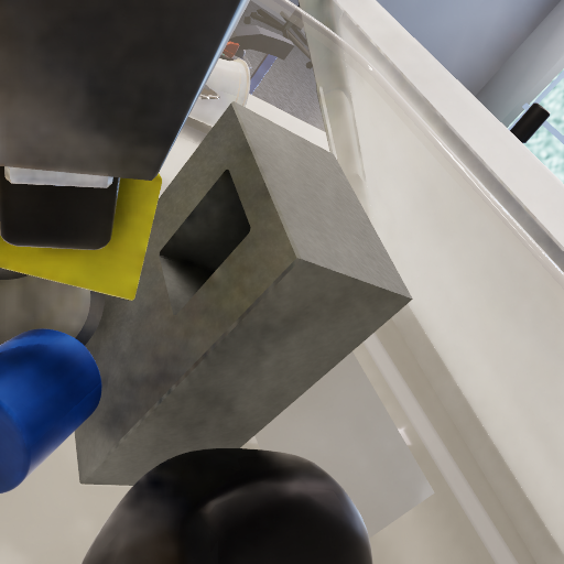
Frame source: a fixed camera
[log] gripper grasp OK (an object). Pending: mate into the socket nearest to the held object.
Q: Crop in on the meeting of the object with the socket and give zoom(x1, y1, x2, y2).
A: zoom(20, 130, 310, 420)
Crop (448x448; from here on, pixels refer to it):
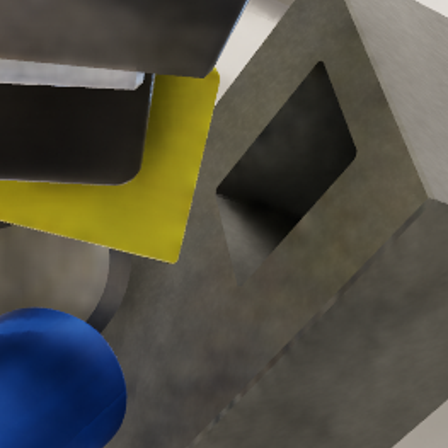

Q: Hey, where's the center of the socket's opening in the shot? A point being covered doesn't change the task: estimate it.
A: x=279, y=174

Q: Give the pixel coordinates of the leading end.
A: x=185, y=141

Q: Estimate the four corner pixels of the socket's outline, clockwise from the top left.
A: x=321, y=57, x=358, y=154, x=238, y=290, x=214, y=190

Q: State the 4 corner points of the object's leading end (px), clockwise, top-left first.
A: x=192, y=17, x=223, y=73, x=177, y=267, x=154, y=197

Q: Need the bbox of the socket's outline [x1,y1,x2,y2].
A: [214, 57, 358, 290]

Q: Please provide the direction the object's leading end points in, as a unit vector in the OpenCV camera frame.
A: [0.88, 0.07, 0.47]

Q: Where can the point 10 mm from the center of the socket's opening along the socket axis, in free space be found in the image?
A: x=224, y=155

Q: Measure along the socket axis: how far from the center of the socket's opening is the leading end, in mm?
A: 16.3 mm

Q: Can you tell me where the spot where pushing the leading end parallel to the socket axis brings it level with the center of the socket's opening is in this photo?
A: x=277, y=172

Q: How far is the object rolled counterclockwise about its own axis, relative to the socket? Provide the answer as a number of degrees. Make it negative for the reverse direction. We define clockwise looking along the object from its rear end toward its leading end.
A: 16

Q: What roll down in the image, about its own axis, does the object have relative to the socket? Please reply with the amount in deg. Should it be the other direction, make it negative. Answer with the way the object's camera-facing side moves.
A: -16

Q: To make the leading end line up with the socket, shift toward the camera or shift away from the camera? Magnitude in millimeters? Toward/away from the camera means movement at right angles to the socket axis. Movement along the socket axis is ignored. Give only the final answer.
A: toward, 0.7 mm

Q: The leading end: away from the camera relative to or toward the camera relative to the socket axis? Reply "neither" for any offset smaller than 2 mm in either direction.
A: neither

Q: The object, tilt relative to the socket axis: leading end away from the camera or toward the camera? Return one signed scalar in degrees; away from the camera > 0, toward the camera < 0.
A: -11

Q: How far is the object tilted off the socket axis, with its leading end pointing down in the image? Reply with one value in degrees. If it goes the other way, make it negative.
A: -12
